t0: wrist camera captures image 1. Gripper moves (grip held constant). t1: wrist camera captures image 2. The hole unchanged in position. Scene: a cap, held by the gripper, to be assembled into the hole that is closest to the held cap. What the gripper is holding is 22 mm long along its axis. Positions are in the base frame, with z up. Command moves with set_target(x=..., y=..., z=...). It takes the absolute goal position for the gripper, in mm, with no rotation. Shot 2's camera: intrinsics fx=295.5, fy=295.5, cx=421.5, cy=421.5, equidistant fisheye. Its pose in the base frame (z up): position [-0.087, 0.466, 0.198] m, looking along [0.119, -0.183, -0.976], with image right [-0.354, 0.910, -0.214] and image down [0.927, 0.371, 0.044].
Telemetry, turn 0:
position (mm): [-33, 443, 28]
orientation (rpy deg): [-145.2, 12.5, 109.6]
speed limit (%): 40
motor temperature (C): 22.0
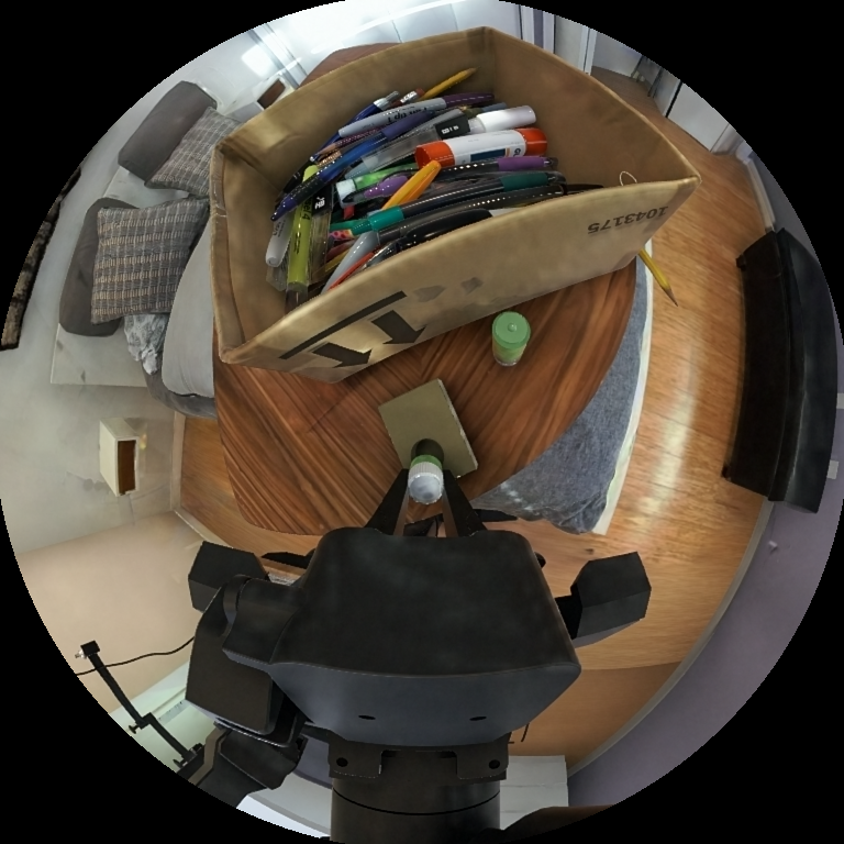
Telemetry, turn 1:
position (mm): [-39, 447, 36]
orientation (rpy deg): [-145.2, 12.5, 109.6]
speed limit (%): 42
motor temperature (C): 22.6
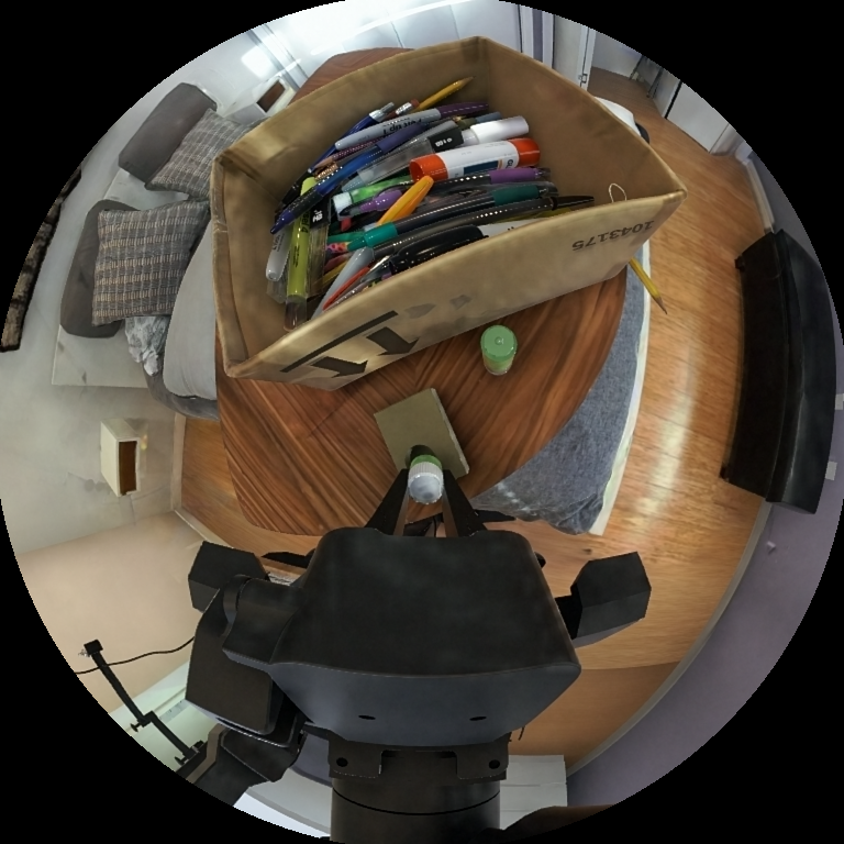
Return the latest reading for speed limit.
42%
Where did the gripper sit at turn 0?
[-33, 443, 28]
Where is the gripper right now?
[-39, 447, 36]
